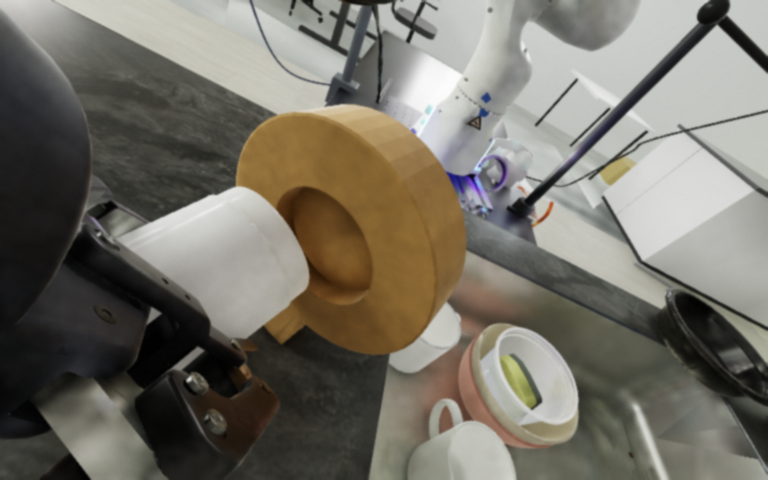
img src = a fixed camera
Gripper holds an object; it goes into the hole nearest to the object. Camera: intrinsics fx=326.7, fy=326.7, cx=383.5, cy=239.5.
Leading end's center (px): (270, 240)
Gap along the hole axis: 9.4 mm

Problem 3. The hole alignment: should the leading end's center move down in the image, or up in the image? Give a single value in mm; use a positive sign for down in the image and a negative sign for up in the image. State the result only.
17.2

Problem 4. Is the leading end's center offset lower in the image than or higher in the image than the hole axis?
Higher

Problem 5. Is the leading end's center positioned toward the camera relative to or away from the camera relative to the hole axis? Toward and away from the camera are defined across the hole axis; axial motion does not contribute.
Away

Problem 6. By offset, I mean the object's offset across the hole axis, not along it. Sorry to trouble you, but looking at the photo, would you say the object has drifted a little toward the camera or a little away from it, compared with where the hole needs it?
away

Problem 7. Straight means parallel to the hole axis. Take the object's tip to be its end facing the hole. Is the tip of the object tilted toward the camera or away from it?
toward
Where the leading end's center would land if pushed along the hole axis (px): (283, 233)
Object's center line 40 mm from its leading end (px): (202, 281)

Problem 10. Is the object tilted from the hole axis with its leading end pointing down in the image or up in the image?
Up

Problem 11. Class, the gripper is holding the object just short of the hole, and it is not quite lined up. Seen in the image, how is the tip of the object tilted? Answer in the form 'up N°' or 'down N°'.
up 4°
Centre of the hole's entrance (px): (319, 249)
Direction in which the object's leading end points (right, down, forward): [0.63, -0.51, 0.58]
